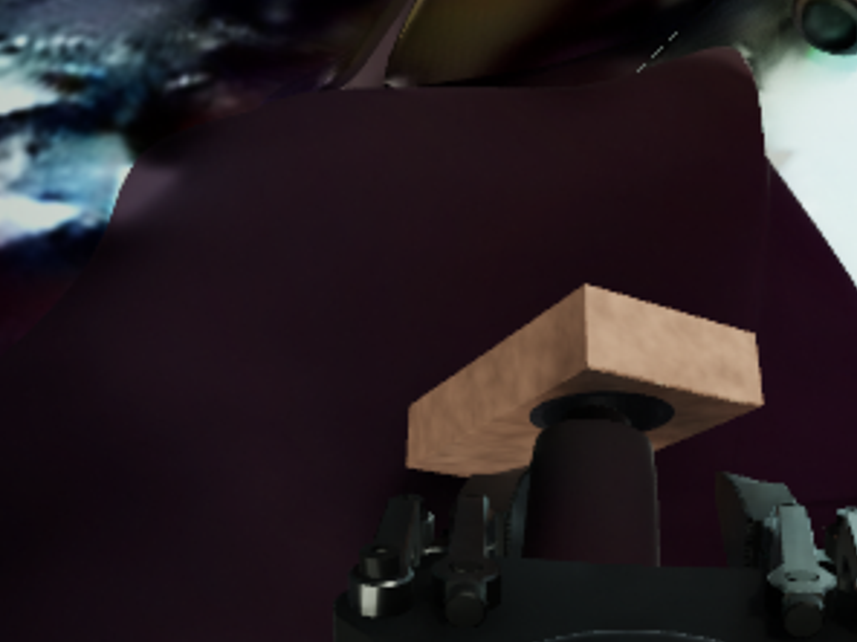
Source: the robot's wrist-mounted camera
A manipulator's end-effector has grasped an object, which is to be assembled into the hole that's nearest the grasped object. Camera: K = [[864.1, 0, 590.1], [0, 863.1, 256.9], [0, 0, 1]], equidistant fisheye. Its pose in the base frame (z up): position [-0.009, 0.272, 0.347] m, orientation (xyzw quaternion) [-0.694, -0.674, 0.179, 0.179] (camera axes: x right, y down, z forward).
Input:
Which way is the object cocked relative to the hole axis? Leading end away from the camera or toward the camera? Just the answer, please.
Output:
Away
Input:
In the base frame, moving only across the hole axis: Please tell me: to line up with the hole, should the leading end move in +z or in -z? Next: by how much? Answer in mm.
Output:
Hard to tell from this view: probably between 12 mm -z and 1 mm -z. A closer look or another angle would help.
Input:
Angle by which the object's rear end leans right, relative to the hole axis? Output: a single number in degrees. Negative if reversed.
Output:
-3.9
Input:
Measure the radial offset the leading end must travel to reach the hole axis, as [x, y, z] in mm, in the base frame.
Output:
[0.0, 1.9, -6.0]
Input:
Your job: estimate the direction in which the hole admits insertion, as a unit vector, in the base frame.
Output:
[-1.00, 0.00, 0.00]
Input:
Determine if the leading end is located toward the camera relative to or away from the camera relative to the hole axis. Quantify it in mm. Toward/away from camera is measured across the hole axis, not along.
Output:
Hard to tell from this view: probably between 9 mm toward and 2 mm away. A closer look or another angle would help.
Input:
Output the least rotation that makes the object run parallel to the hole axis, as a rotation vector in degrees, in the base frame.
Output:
[0, 12, 4]
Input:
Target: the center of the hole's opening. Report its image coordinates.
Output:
(601, 416)
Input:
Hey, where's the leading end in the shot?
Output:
(595, 420)
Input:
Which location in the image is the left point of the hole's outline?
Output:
(541, 418)
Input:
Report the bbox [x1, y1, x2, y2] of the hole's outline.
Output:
[541, 396, 662, 434]
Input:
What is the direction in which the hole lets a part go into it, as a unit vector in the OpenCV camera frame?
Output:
[-0.03, -0.87, 0.49]
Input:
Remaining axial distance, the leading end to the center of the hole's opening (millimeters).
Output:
3 mm
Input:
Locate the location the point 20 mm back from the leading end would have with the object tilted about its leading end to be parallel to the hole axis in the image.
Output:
(597, 489)
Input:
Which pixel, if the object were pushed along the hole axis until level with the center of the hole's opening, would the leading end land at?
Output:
(595, 409)
